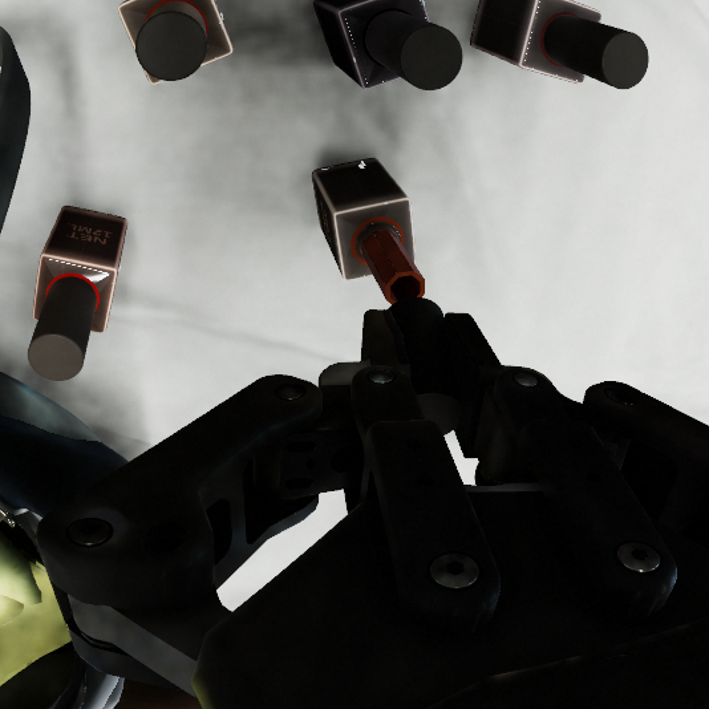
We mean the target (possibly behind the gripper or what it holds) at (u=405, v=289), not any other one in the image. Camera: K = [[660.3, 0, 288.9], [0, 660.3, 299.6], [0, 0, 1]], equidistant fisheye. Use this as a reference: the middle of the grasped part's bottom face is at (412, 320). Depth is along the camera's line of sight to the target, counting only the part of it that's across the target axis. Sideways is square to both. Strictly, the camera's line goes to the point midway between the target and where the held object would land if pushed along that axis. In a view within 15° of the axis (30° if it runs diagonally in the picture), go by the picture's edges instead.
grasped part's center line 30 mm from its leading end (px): (425, 402)
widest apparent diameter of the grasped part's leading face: 62 px
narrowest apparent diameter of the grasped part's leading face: 47 px
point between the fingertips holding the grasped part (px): (413, 345)
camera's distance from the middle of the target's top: 19.2 cm
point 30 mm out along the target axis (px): (438, 347)
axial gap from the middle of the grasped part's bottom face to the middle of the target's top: 16 mm
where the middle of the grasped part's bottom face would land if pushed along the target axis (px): (396, 291)

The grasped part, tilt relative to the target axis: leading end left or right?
right
